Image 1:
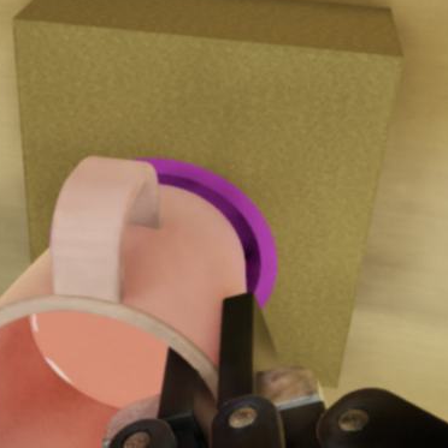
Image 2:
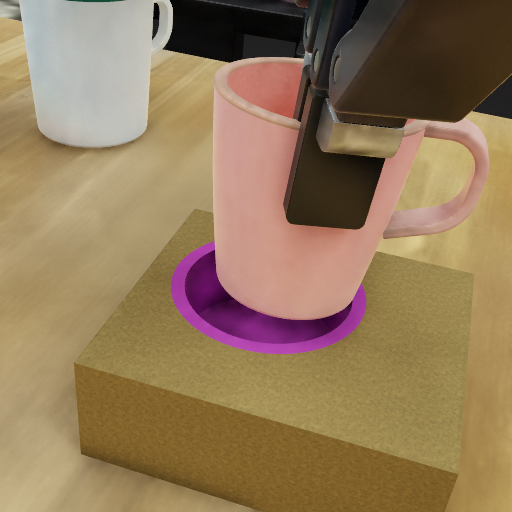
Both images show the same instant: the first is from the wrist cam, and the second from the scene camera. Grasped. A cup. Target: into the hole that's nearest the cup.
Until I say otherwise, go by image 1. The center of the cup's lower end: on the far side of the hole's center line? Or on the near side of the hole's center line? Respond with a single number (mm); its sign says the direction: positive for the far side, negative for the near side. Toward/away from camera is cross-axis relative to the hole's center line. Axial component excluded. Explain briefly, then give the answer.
Image 1: leading end at (163, 255), hole at (162, 259)
Image 2: leading end at (285, 280), hole at (268, 287)
Let g be the gap along the axis, d the offset away from image 1's camera, and s the offset to the right in image 1
s ≈ 0.0 mm
In image 1 it looks -1.2 mm out along the axis: 0.6 g + 0.8 d = -1.2
In image 2 it looks 5.2 mm across the axis (right is positive): -0.92 d - 0.4 s = 5.2
Solving: g = 5.5 mm, d = -5.7 mm
Final answer: -5.7

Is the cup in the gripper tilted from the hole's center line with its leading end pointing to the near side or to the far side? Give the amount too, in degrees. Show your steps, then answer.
If it were straight, the cup would be seen about 36° from end-on
It's seen about 35° from end-on
Its tail end leans 36 - 35 = 1° to the near side, so its leading end points to the far side
Final answer: Far side, 1°

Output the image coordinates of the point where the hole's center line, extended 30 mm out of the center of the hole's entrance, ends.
(142, 326)

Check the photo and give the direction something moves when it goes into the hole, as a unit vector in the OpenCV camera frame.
[0.11, -0.52, 0.85]

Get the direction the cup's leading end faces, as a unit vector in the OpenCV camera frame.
[0.17, -0.47, 0.86]

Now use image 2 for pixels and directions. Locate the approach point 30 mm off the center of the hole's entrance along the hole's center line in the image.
(277, 213)

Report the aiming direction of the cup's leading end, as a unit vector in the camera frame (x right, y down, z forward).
[-0.14, 0.85, 0.51]

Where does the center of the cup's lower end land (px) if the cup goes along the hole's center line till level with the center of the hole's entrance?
(283, 293)

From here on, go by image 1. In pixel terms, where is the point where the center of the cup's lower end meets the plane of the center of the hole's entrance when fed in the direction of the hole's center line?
(166, 244)

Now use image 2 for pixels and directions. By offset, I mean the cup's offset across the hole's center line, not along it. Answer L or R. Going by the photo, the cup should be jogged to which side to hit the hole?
L

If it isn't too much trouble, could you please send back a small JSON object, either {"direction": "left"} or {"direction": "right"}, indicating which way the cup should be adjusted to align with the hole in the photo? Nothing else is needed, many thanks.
{"direction": "left"}
